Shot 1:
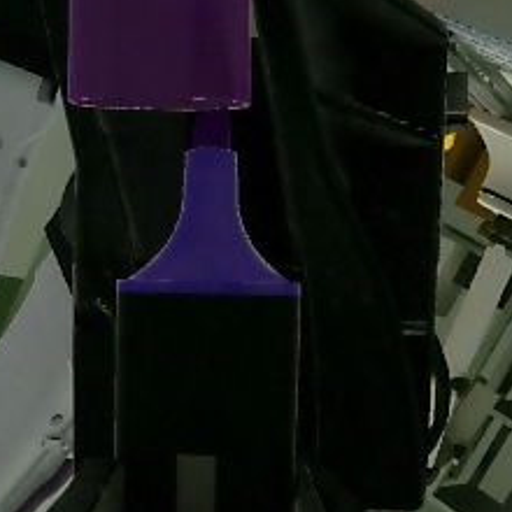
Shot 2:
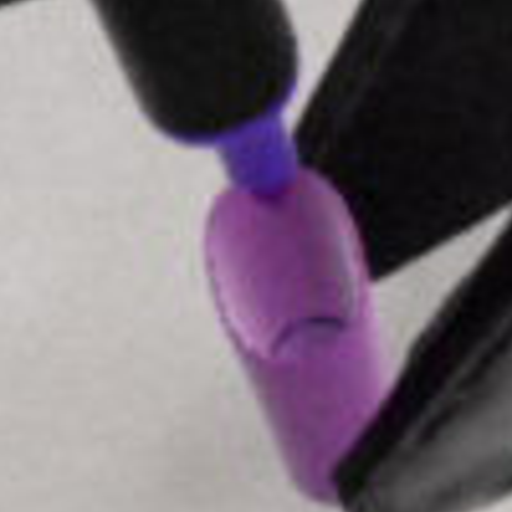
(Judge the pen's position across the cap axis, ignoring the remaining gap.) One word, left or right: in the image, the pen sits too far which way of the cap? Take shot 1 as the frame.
right
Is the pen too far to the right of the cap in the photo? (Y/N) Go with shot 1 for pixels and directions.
Y
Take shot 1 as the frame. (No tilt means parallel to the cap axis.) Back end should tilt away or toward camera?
away
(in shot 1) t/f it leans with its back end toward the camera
true
